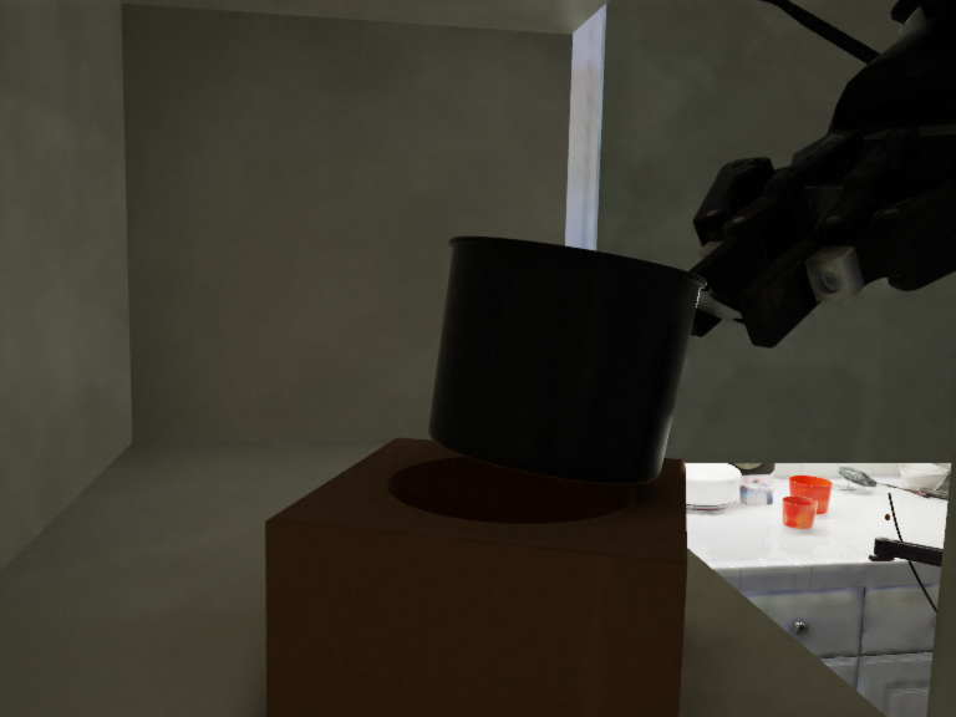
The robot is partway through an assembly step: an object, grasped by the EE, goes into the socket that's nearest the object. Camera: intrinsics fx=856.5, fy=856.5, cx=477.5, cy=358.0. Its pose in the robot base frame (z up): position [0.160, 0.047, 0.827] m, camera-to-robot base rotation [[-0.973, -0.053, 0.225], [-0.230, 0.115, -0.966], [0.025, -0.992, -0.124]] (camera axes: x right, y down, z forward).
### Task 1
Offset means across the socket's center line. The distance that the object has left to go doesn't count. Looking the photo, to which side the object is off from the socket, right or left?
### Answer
Right

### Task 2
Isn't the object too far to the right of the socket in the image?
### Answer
Yes

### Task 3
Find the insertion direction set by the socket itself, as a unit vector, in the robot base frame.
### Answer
[0.00, 0.00, -1.00]

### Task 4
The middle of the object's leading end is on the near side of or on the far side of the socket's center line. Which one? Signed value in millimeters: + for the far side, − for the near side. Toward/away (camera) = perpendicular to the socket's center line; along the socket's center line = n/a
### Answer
5

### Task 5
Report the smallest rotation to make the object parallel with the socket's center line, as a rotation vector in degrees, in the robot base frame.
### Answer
[-7, 7, 0]

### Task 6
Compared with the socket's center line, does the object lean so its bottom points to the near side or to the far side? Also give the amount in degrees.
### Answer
near side, 5°

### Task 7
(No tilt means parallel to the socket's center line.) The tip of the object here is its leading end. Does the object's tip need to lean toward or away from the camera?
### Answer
It needs to lean away from the camera.

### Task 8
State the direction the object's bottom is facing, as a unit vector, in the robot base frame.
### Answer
[0.12, 0.12, -0.99]

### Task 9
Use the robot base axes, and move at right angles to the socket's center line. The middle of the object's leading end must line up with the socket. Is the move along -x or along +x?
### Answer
+x

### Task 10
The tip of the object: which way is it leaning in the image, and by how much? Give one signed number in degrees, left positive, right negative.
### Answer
8°
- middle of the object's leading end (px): (541, 458)
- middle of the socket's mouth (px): (510, 484)
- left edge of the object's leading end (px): (429, 438)
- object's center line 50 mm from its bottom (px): (570, 296)
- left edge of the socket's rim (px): (388, 479)
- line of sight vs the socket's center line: 75°
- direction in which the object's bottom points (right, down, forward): [-0.17, 0.98, 0.04]
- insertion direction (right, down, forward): [-0.02, 0.99, 0.12]
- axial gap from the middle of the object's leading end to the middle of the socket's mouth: 7 mm
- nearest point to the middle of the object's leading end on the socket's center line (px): (511, 461)
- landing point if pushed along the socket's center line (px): (540, 481)
